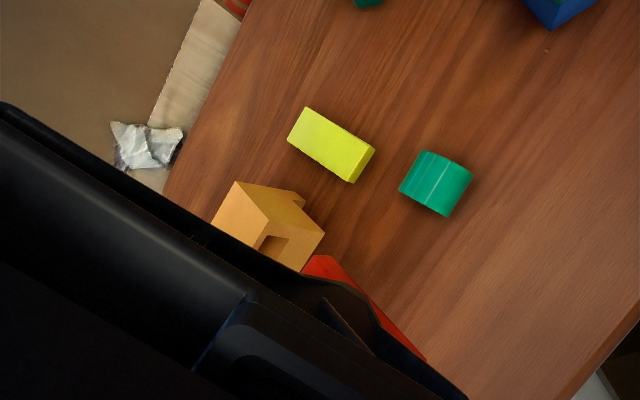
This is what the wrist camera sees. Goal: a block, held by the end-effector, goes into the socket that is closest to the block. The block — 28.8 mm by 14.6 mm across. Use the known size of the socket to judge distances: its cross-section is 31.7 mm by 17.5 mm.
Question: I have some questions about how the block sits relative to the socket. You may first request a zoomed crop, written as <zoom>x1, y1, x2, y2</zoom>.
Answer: <zoom>180, 150, 350, 320</zoom>
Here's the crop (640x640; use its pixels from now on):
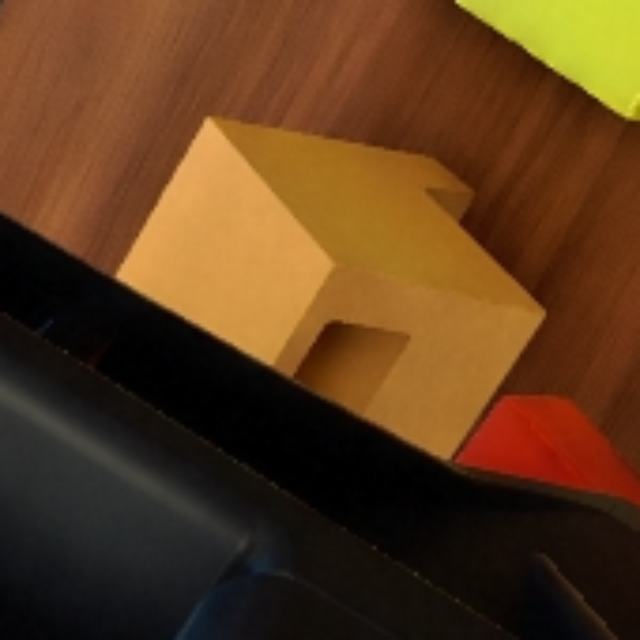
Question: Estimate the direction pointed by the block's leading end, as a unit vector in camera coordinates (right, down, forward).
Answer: [-0.60, -0.58, 0.55]
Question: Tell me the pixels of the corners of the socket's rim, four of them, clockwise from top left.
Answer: (328, 318), (413, 334), (309, 497), (218, 494)
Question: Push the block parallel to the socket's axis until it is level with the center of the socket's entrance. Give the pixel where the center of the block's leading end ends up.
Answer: (357, 335)
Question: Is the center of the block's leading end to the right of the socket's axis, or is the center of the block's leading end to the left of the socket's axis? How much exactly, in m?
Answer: 0.0112 m right
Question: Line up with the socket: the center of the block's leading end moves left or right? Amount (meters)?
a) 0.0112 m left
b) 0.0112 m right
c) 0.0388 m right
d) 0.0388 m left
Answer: a
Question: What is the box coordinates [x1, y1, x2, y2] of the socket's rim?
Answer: [218, 318, 413, 497]
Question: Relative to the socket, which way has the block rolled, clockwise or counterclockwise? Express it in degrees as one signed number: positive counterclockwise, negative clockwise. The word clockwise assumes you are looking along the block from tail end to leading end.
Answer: 1
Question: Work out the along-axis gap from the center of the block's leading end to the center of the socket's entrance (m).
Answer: 0.0303
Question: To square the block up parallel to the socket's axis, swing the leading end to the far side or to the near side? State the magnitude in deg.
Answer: 6 deg to the far side
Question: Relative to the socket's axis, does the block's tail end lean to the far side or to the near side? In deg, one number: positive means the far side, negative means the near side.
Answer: 6
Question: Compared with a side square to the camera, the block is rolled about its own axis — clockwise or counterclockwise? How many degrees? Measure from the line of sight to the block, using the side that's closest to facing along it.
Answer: 29 deg counterclockwise
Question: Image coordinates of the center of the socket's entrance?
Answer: (318, 412)
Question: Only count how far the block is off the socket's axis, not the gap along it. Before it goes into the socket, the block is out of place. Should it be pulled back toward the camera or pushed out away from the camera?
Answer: Pushed out
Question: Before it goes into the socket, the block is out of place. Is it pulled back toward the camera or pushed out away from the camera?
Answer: Pulled back
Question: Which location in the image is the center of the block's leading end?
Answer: (473, 476)
